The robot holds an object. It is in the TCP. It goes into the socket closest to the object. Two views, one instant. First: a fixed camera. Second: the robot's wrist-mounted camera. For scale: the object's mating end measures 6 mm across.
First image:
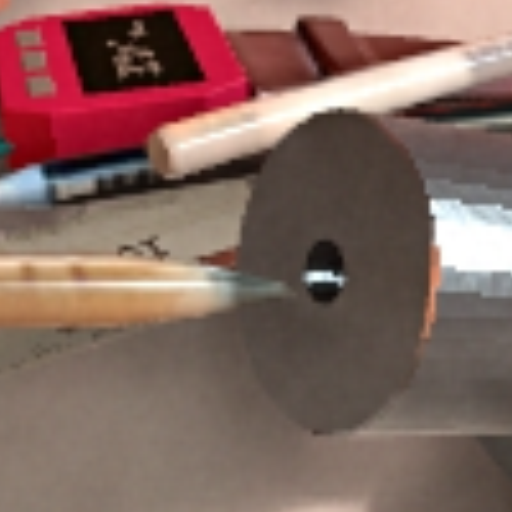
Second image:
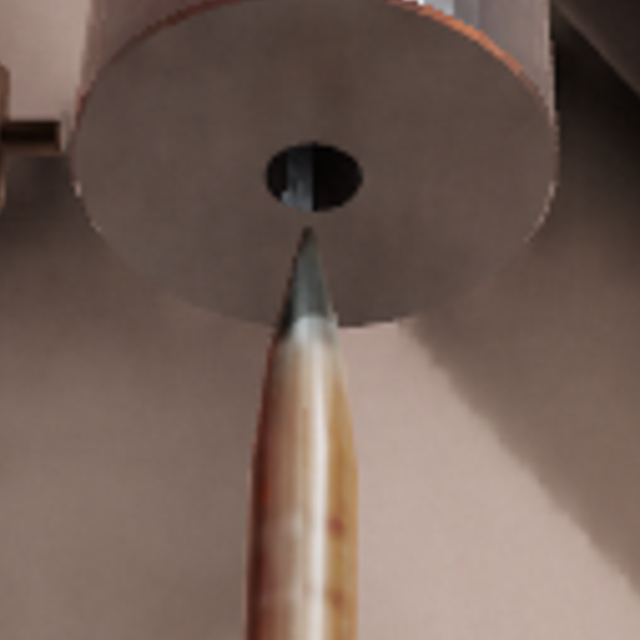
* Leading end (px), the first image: [293, 291]
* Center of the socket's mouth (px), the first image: [324, 271]
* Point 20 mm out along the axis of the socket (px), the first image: [166, 263]
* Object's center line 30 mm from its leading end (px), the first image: [42, 289]
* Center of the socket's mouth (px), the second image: [313, 177]
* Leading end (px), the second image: [308, 232]
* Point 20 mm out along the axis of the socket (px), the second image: [306, 391]
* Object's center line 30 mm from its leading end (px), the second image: [300, 580]
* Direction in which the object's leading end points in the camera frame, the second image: [0.03, -0.81, 0.58]
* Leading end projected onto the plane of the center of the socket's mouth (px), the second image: [309, 204]
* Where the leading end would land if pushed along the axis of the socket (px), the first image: [313, 292]
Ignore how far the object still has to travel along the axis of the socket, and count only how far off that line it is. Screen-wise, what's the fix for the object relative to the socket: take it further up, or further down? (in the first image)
Take it further up on the screen.
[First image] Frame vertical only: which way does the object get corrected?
Toward the top
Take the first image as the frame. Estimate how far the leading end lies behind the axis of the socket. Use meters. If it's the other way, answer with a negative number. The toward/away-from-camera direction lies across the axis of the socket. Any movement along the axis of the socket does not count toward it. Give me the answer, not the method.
0.0018
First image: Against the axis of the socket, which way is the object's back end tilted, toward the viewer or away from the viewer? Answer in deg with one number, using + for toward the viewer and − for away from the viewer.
-0.6
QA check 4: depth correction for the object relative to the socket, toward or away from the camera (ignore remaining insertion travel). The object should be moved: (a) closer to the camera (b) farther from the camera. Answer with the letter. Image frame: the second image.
a
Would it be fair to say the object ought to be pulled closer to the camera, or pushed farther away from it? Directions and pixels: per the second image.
pulled
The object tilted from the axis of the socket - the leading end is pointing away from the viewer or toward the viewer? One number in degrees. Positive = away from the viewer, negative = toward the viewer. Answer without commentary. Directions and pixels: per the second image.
-1.6
